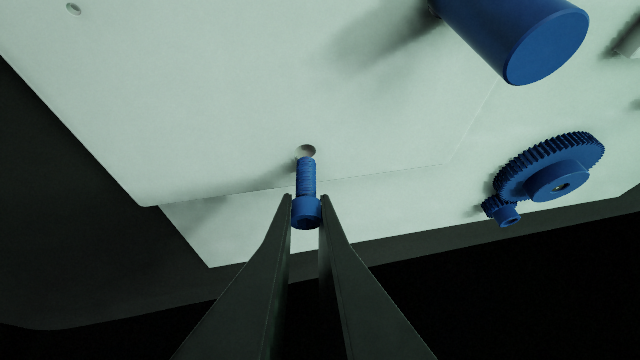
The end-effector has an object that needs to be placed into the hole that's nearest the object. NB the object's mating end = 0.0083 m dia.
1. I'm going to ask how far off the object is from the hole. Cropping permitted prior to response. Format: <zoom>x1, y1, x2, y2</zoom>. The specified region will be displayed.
<zoom>220, 120, 350, 250</zoom>
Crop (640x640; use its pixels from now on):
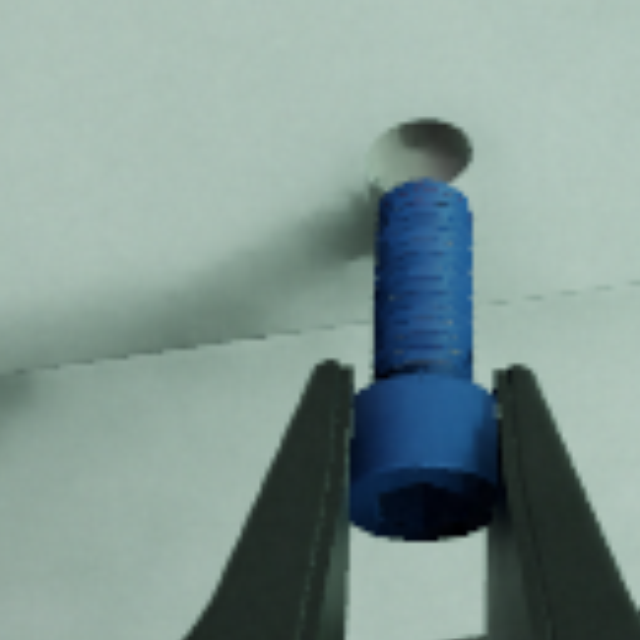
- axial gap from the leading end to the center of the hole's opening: 2.7 mm
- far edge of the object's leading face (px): [431, 238]
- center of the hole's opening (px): [418, 159]

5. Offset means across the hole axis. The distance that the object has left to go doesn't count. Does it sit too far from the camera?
Yes.

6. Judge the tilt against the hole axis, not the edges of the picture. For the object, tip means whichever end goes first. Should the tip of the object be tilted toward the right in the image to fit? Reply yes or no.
no

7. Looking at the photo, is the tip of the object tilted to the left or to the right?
To the right.
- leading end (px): [424, 209]
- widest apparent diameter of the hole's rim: 106 px
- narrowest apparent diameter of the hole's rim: 72 px
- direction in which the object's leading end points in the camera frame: [-0.03, -0.82, 0.57]
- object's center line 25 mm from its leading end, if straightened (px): [478, 458]
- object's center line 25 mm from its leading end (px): [425, 468]
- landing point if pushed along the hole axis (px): [419, 186]

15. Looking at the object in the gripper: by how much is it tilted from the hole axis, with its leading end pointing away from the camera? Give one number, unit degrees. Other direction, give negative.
-1.0
